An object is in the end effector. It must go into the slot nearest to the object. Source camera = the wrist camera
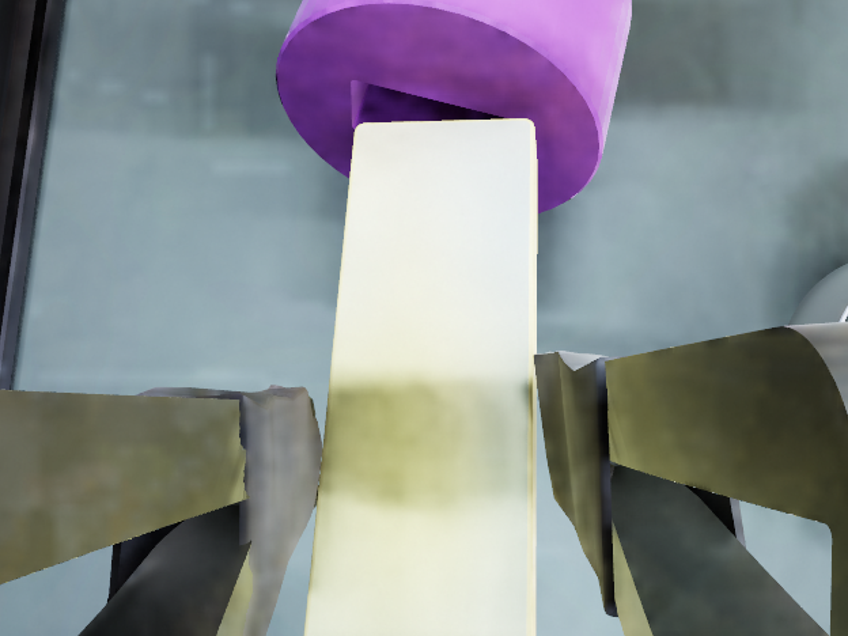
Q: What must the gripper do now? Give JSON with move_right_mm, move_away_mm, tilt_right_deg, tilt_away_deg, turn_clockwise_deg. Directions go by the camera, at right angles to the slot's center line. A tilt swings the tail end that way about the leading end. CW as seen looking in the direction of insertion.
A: {"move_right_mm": -2.4, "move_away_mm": 7.3, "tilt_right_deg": -12, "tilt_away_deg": -2, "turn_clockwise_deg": 10}

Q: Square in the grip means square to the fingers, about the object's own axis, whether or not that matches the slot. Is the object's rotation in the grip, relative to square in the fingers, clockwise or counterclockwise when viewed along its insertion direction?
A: Counterclockwise

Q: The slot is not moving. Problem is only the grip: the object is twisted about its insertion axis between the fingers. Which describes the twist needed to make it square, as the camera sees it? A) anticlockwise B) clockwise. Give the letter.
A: B

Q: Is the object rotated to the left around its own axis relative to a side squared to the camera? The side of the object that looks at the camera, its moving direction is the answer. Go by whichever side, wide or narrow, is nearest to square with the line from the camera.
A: Yes
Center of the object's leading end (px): (448, 139)
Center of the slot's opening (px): (435, 125)
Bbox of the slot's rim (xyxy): [350, 79, 526, 170]
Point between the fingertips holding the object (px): (426, 407)
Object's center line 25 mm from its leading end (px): (440, 297)
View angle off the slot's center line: 54°
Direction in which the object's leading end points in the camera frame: [0.04, -0.90, 0.44]
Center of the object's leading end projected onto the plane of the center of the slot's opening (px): (459, 103)
